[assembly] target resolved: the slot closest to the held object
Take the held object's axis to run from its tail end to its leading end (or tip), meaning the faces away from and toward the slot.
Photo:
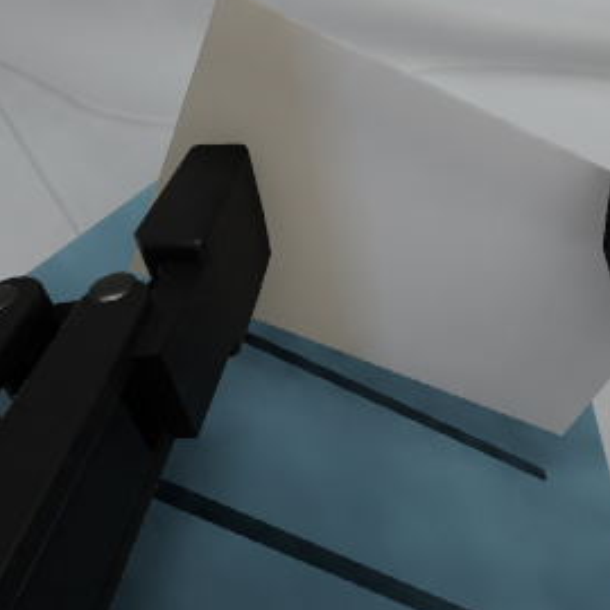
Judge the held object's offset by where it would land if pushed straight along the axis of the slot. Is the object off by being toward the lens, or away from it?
Toward the lens, 6 mm.
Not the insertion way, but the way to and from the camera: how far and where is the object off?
6 mm too close to the camera
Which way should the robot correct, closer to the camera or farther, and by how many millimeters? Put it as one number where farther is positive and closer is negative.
+6 mm
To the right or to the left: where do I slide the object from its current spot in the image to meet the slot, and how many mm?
To the right, 2 mm
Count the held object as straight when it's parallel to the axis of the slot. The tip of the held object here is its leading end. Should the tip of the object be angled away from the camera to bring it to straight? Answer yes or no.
no
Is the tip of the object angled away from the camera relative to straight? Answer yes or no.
yes
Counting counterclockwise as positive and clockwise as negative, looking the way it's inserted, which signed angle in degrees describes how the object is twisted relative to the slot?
5°
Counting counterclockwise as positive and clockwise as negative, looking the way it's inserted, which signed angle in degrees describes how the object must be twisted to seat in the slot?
-5°
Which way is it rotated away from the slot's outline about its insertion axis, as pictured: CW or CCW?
CCW
